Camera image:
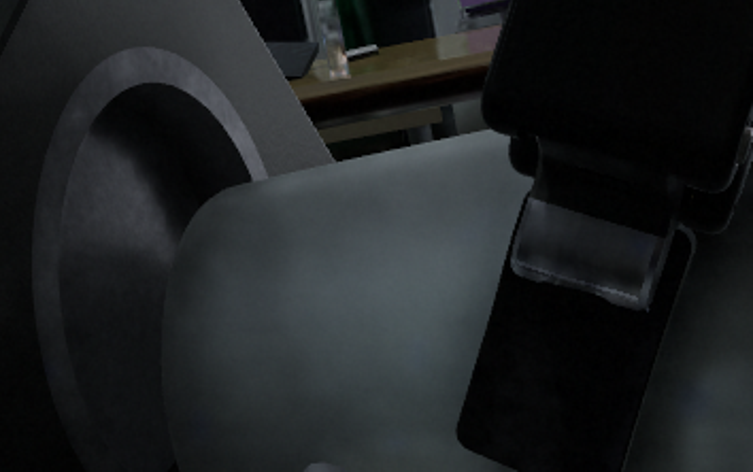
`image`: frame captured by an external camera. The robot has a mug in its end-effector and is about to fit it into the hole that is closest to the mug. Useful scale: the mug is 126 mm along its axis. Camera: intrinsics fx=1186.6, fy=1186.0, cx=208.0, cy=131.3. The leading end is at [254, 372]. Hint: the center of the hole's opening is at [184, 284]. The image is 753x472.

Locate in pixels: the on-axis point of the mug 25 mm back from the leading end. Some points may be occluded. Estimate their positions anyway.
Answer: [377, 365]
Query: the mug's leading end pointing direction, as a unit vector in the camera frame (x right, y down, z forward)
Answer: [-0.87, 0.15, 0.47]
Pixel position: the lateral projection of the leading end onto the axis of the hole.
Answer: [200, 283]
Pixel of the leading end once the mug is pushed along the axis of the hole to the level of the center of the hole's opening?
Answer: [239, 373]
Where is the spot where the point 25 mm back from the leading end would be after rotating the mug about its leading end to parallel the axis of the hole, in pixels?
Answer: [376, 367]
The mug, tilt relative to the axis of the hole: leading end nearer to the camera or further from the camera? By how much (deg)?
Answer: 1° nearer
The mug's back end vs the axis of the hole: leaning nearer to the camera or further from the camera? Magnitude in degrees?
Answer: 1° further
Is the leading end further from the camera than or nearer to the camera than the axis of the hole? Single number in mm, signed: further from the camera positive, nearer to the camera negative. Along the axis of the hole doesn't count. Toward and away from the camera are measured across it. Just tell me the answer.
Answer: 19
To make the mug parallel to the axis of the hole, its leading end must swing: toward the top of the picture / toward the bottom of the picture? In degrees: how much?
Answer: 1° up
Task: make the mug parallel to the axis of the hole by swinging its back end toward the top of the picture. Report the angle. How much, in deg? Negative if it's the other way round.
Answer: -1
